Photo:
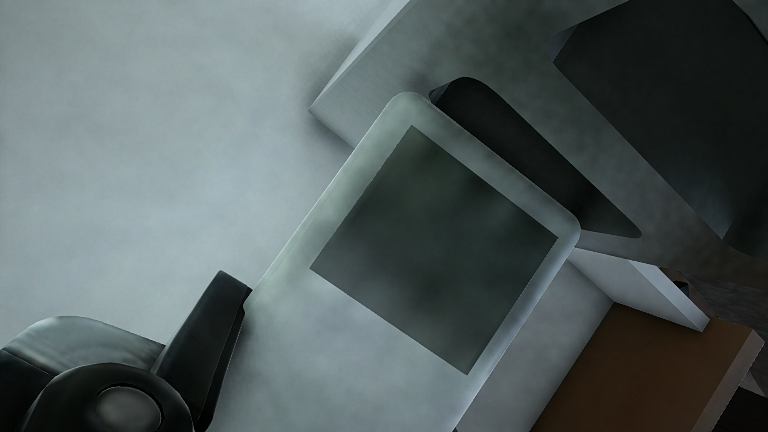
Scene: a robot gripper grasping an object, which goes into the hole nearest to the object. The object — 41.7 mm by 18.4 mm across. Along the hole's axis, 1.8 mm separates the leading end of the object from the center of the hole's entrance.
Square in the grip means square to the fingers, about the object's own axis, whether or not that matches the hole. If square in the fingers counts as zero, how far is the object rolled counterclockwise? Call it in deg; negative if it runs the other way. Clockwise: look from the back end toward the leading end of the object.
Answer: 7

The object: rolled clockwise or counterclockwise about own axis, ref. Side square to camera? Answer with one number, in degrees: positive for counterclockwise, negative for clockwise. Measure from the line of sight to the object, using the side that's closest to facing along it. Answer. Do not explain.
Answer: -15

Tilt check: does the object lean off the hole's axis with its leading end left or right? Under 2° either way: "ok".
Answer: ok

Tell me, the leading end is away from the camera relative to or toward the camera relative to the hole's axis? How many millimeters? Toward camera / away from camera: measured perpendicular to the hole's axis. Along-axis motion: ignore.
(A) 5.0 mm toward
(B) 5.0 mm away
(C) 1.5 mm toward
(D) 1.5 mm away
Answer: B

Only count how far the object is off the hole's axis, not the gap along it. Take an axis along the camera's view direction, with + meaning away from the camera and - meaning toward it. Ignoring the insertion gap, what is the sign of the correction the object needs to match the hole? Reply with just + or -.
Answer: -

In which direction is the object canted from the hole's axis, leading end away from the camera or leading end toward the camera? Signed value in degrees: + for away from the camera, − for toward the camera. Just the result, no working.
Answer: -1

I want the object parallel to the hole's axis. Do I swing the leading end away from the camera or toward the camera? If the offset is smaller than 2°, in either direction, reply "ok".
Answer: ok

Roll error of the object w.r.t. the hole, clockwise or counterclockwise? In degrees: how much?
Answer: 9° counterclockwise

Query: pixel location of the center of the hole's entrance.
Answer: [532, 165]

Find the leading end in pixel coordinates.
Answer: [486, 159]

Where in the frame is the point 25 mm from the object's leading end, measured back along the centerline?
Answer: [409, 269]

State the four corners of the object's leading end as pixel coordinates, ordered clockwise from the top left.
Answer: [411, 80], [591, 222], [542, 219], [393, 104]

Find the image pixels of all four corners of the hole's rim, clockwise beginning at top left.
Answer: [421, 94], [473, 71], [653, 241], [572, 228]

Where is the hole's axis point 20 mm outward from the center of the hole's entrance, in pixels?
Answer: [469, 260]

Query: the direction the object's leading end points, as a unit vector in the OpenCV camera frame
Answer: [0.58, -0.81, 0.08]

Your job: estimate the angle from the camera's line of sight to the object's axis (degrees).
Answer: 72

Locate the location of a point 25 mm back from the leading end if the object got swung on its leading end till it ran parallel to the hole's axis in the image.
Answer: [410, 269]

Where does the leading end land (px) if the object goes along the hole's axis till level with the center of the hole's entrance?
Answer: [491, 151]

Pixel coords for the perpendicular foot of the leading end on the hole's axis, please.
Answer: [527, 173]
